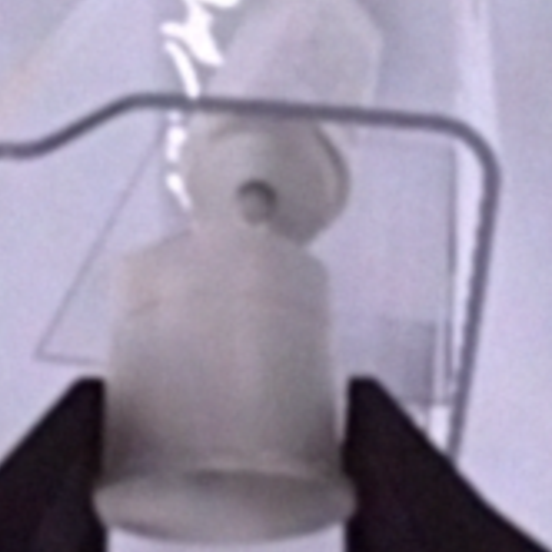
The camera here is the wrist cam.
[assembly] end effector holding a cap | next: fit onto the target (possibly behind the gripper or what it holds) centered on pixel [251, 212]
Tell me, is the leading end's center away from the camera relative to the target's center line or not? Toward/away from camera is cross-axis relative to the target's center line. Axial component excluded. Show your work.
Leading end at (221, 281), target at (251, 212)
Gap along the axis ≈ 21.4 mm
Pushed straight on, it lands at (254, 190)
Its miss has a component of 22.0 px toward the camera
Scale that way ≈ 6.8 px/mm
Offset = 22.0 / 6.8 = 3.2 mm
Answer: no
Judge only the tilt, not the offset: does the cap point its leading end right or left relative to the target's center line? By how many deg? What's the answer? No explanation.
18° left
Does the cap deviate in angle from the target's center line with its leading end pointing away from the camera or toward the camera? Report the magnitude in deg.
25° toward
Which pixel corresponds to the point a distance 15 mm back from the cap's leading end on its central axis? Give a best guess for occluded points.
(222, 408)
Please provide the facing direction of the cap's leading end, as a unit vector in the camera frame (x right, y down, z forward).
[0.02, -0.87, 0.49]
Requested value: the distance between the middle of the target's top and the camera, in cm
14.1 cm
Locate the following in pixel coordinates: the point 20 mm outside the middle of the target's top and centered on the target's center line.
(220, 298)
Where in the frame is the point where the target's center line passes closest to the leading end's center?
(218, 305)
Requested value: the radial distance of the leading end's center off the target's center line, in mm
3.3
